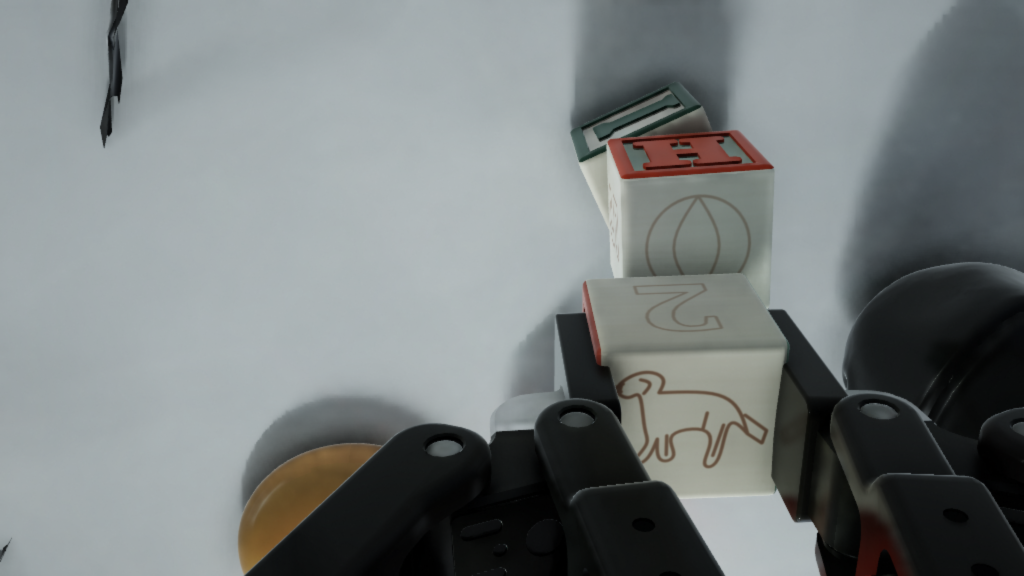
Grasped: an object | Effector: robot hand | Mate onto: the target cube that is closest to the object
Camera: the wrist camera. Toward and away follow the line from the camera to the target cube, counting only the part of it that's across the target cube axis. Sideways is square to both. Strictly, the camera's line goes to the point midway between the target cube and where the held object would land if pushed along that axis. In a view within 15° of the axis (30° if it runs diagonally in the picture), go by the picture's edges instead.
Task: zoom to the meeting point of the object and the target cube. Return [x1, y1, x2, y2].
[440, 60, 920, 540]
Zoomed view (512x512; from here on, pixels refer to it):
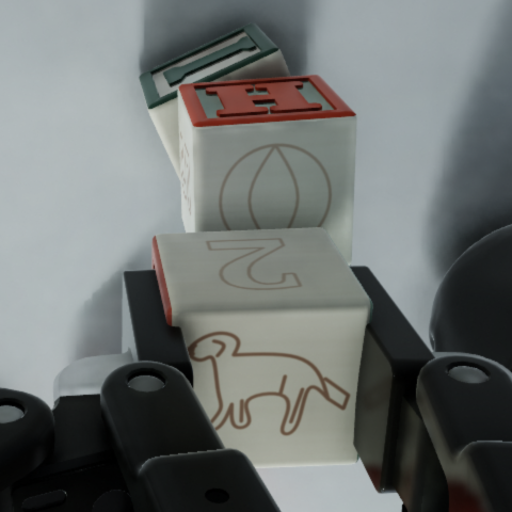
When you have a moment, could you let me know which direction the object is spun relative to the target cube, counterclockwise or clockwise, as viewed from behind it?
Clockwise
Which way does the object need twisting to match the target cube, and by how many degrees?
Counterclockwise, 2°
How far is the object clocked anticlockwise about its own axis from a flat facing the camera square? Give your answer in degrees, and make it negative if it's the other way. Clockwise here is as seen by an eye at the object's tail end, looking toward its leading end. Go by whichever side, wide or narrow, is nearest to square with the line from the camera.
-20
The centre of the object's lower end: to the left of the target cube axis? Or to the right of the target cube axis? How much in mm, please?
left, 14.0 mm
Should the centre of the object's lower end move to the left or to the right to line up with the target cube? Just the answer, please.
right
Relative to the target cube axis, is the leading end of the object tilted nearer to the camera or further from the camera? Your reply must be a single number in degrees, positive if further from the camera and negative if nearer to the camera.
0
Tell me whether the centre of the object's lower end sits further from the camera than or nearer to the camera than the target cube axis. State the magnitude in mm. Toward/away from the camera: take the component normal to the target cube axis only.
further, 12.0 mm
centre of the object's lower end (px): (236, 303)
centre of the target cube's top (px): (275, 199)
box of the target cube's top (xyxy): [192, 112, 359, 280]
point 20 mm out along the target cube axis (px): (298, 241)
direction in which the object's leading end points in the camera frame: [-0.02, -0.38, 0.92]
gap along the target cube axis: 9.2 mm
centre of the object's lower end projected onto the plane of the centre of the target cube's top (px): (228, 282)
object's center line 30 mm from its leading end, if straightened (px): (265, 390)
